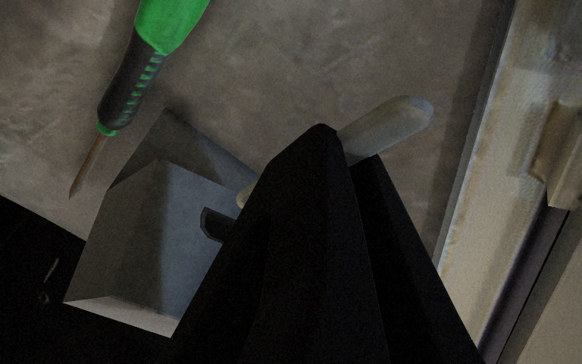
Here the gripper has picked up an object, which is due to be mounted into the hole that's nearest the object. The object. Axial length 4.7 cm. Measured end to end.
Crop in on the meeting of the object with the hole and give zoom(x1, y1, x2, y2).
zoom(160, 160, 270, 270)
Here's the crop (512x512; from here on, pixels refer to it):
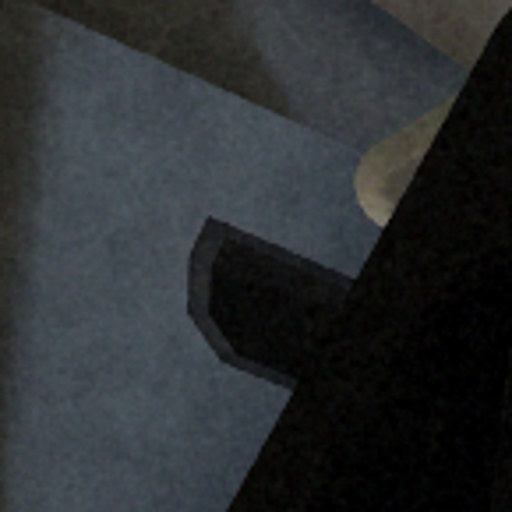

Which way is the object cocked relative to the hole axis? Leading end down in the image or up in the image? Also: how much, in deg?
6° down

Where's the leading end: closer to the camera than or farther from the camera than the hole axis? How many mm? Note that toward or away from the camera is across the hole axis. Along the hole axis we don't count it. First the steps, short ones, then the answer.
Leading end at (394, 225), hole at (298, 323)
Gap along the axis ≈ 10.6 mm
Pushed straight in, it lands at (279, 263)
Its miss has a component of 0.1 px closer to the camera
Scale that way ≈ 21.53 px/mm
Offset = 0.1 / 21.53 = 0.0 mm
So: 0.0 mm

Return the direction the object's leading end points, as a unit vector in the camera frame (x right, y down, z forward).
[-0.53, 0.30, 0.79]

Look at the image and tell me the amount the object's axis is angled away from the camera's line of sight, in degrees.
33

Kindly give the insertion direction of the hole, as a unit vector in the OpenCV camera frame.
[-0.52, 0.19, 0.84]
